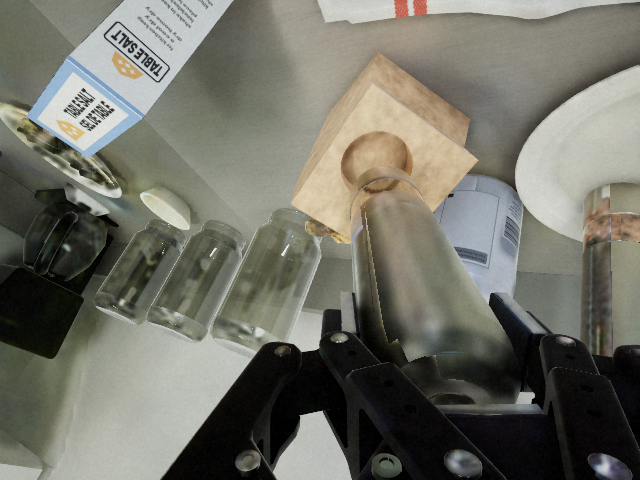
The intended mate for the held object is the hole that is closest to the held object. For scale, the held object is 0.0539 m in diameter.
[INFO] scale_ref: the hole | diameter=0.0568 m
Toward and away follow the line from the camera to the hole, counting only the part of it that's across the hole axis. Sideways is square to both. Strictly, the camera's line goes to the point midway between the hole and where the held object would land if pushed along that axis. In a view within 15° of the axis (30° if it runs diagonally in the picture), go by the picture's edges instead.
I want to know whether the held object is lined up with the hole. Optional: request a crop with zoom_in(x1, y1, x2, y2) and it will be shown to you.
zoom_in(190, 80, 520, 410)
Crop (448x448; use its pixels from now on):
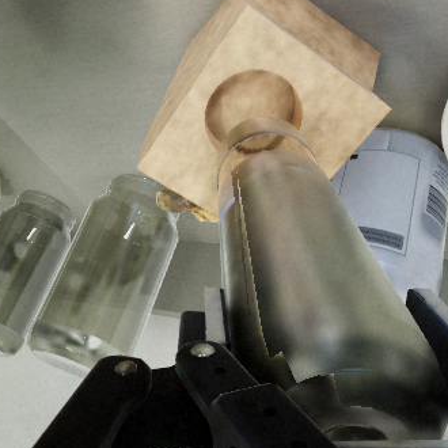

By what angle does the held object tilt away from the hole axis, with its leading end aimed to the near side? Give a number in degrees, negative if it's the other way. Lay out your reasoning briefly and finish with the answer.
Leading end at (262, 161)
50 mm back along its center line: (271, 192)
If it were straight, that would be at (274, 199)
The difference has a component of 7.0 px to the near side
At about 1.77 px/mm, that's 7.0 / 1.77 = 4.0 mm
Its back end leans asin(4.0 / 50) = 5° that way, so its leading end points to the far side
Final answer: -5

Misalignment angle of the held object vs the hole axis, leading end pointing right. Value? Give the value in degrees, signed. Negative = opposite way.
0

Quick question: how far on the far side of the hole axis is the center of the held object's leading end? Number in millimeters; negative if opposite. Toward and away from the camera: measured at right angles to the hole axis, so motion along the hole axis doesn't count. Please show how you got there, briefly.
Leading end at (262, 161), hole at (253, 118)
Gap along the axis ≈ 10.5 mm
Pushed straight in, it lands at (259, 154)
Its miss has a component of 35.9 px to the far side
Scale that way ≈ 1.58 px/mm
Offset = 35.9 / 1.58 = 22.7 mm
Final answer: 22.7

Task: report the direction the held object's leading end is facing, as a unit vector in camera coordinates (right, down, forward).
[0.05, -0.41, 0.91]

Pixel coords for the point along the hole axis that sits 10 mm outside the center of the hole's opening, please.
(255, 124)
